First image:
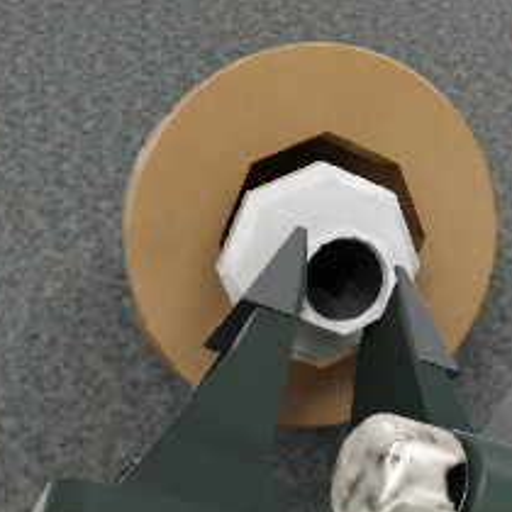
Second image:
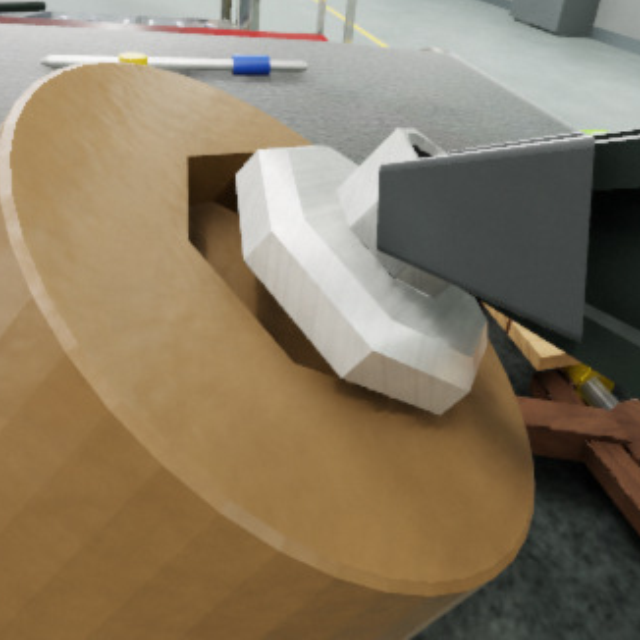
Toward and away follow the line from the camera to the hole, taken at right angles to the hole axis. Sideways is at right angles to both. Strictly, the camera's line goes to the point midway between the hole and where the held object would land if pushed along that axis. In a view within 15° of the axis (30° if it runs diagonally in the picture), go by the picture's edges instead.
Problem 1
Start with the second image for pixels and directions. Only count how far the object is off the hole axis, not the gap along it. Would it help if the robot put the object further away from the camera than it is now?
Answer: Yes
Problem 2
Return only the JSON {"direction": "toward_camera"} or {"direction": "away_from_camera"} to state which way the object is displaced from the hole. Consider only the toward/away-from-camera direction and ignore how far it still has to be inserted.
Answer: {"direction": "toward_camera"}
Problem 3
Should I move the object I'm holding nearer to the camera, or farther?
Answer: I should move it farther.
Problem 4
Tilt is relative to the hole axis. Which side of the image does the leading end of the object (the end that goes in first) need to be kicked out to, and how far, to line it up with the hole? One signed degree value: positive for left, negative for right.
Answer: -2°
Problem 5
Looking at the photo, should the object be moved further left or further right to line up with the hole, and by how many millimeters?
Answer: Further left, 6 mm
